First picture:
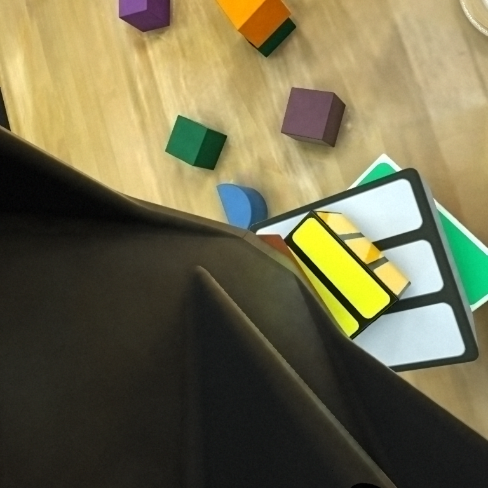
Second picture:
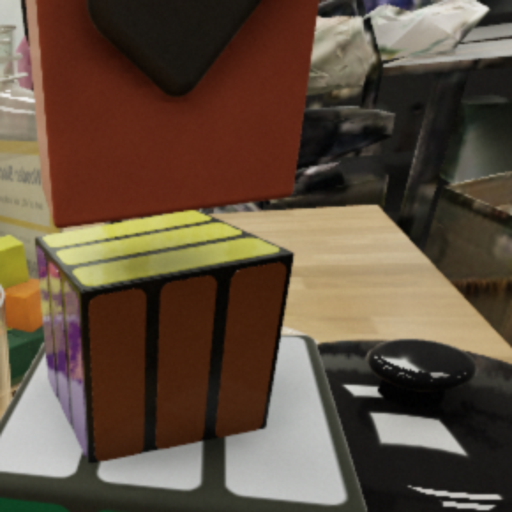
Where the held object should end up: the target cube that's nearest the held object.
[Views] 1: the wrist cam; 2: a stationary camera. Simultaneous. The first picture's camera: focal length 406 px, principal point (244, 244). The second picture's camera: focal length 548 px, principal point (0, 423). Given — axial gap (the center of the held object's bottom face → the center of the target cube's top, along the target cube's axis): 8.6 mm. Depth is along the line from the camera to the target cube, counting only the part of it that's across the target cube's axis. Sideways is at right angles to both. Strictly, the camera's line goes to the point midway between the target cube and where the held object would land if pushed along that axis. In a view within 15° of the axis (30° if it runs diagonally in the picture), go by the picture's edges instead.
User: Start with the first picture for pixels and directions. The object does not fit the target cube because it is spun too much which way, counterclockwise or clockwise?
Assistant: clockwise

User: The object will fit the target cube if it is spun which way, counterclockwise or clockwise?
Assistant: counterclockwise

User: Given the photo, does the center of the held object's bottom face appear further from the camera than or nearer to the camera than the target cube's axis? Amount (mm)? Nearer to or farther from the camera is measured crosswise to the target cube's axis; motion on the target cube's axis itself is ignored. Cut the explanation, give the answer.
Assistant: 8 mm further

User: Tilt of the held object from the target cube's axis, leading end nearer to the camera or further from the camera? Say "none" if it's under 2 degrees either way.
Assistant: none

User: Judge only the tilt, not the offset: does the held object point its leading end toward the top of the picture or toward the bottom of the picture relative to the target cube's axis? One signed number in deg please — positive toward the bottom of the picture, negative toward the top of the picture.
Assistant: 0
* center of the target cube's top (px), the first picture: (310, 293)
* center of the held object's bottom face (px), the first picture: (267, 309)
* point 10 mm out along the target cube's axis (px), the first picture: (296, 300)
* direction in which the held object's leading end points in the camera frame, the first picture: [0.45, -0.03, 0.89]
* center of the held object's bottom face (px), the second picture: (147, 194)
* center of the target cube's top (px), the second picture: (147, 242)
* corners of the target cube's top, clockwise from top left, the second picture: (33, 236), (196, 207), (297, 251), (79, 291)
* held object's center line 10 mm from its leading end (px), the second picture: (147, 104)
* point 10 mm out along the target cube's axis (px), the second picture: (148, 170)
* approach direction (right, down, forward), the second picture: [0.13, 0.83, 0.54]
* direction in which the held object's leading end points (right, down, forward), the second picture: [0.13, 0.84, 0.52]
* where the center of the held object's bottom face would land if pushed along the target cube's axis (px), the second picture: (146, 260)
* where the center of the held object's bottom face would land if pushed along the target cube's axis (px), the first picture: (281, 303)
